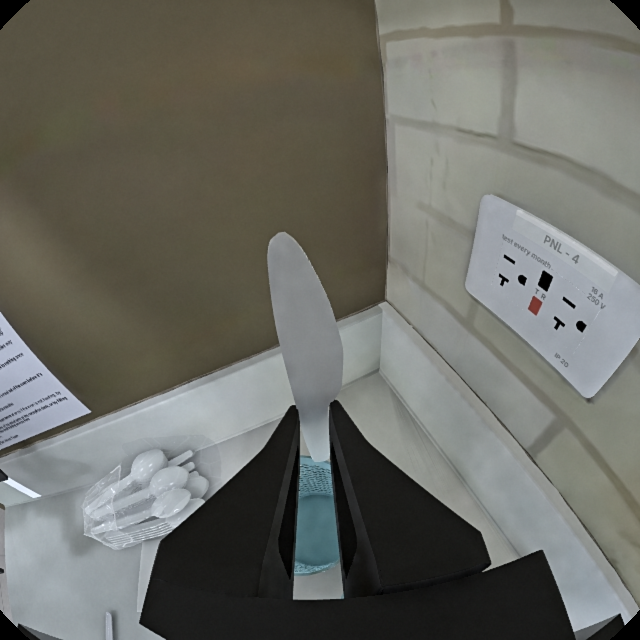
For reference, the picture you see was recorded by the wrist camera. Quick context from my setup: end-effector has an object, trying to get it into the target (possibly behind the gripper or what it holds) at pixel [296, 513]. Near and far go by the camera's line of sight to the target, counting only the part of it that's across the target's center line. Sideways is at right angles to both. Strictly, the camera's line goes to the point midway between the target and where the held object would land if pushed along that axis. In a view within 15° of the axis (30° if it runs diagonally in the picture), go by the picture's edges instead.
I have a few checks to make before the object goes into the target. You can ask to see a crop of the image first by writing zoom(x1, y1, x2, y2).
zoom(120, 280, 470, 630)
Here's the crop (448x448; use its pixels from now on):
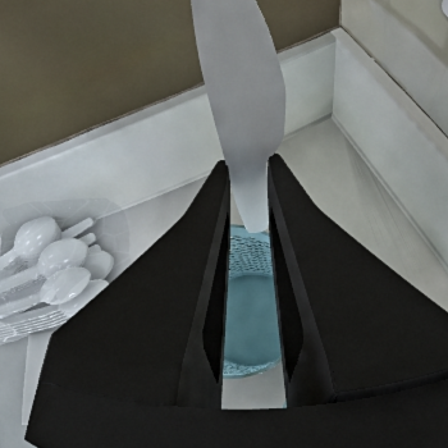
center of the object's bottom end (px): (257, 230)
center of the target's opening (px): (226, 299)
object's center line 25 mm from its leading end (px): (256, 218)
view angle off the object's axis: 13°

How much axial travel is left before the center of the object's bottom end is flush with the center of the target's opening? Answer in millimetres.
Can't tell exactly from nearly end-on: roughly 14 to 37 mm. A side view would settle it.
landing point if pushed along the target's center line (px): (263, 245)

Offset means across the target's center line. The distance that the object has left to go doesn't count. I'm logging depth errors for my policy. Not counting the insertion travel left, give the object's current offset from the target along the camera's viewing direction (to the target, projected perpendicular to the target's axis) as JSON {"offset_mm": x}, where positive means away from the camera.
{"offset_mm": 16.3}

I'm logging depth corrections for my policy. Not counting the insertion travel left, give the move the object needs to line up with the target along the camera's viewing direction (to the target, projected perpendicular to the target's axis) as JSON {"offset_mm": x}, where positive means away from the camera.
{"offset_mm": -16.3}

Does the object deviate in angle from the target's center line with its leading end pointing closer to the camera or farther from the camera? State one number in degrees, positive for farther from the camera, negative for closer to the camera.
+8

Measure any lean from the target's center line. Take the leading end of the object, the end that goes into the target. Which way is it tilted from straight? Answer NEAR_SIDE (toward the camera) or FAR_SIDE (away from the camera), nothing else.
FAR_SIDE

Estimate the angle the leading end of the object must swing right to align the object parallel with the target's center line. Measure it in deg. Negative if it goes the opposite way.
+1

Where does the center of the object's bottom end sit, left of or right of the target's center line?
right

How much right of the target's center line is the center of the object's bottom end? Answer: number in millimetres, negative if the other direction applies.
+33.6
